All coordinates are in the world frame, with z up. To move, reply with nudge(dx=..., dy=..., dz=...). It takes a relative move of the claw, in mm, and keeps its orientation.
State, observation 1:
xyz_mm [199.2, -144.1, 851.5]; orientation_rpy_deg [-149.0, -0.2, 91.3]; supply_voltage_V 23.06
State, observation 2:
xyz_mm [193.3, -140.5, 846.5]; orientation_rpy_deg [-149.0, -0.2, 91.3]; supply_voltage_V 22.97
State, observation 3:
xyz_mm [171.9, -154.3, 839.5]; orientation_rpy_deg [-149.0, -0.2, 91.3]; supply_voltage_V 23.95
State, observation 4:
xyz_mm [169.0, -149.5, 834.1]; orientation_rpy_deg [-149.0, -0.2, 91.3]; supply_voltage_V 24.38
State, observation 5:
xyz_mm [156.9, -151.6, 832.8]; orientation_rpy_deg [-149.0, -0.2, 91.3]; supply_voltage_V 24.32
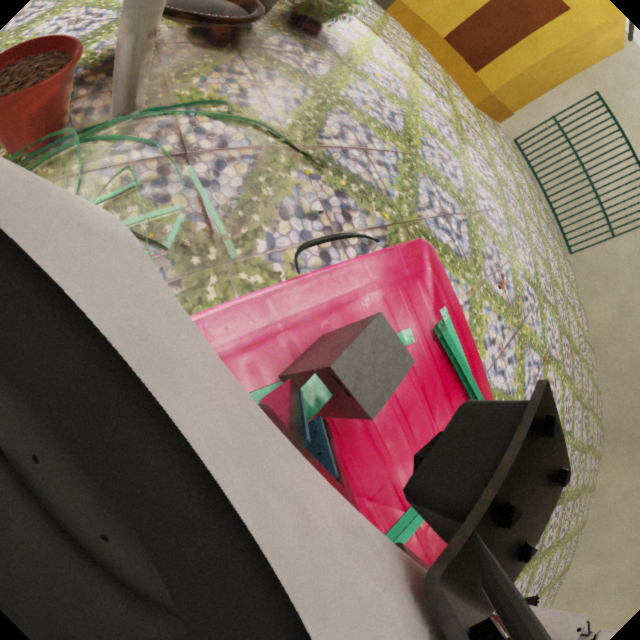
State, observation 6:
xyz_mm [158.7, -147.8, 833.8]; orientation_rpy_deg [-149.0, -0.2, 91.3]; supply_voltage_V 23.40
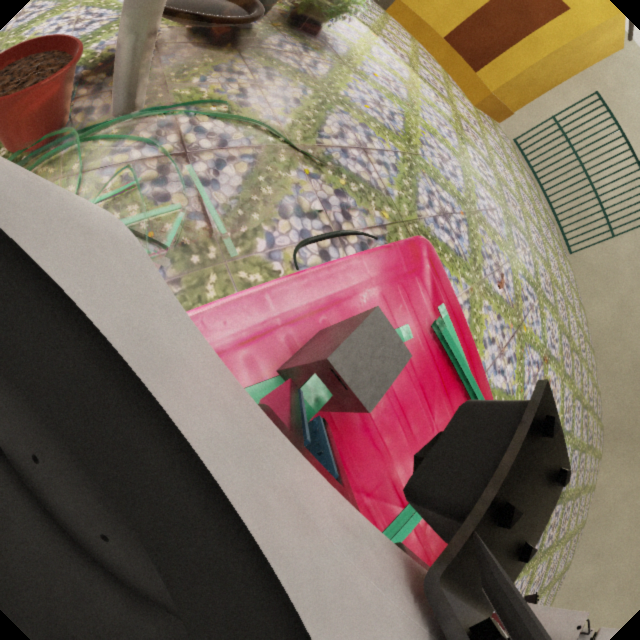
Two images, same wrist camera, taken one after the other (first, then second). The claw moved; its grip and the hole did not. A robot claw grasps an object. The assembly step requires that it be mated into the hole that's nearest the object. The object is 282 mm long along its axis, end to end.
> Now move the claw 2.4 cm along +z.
nudge(dx=0.0, dy=0.0, dz=24.0)
